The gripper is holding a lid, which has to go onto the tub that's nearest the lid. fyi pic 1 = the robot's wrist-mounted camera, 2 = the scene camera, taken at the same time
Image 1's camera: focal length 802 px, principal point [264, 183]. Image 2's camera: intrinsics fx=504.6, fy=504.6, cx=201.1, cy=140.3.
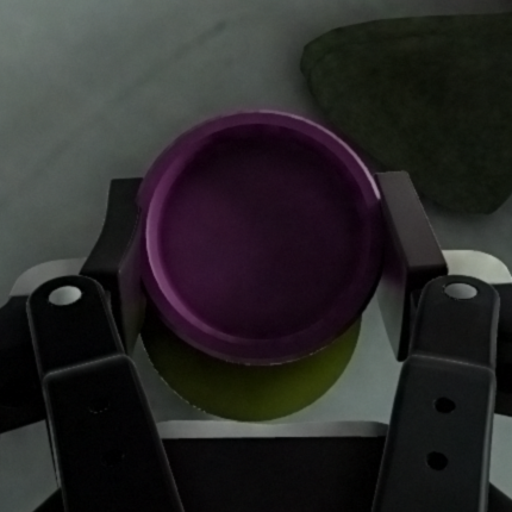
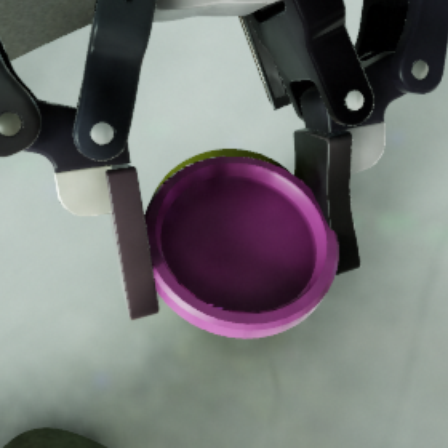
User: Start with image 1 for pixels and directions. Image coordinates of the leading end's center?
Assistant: [259, 237]
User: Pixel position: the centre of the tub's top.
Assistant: [251, 301]
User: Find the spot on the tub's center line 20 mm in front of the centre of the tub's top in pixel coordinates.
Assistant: [270, 288]
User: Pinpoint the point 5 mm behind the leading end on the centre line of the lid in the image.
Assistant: [259, 232]
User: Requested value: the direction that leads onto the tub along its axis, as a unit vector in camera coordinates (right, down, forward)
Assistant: [-0.19, 0.26, 0.95]
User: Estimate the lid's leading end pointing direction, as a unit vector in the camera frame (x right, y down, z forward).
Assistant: [-0.02, 0.25, 0.97]
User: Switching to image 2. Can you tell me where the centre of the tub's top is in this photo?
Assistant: [228, 213]
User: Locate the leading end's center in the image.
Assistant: [237, 242]
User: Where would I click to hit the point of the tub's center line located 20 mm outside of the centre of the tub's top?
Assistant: [224, 173]
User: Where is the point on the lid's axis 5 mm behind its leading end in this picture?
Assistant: [240, 232]
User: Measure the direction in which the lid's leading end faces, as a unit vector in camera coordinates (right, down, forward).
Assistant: [-0.08, 0.66, 0.75]
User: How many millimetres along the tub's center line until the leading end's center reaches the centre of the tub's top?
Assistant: 5 mm
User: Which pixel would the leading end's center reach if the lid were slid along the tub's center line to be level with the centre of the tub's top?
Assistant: [238, 251]
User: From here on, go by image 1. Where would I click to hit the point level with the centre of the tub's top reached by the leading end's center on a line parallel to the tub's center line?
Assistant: [254, 241]
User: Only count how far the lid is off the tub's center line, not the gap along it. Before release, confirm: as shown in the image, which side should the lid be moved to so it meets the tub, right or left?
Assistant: Left
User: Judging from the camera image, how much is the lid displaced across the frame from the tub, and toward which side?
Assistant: 1 mm toward the right
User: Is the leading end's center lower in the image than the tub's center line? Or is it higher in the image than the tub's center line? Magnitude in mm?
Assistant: Higher, 12 mm
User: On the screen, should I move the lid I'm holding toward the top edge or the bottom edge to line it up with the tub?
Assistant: bottom
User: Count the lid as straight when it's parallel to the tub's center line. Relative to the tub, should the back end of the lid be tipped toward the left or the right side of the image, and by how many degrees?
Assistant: Toward the right side, 10 degrees
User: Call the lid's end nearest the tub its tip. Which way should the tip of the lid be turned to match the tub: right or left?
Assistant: Left
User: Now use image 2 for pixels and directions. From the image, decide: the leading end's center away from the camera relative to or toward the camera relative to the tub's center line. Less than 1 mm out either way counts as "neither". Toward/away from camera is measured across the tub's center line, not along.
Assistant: Toward
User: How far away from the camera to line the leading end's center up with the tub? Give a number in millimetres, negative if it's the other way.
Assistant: 12
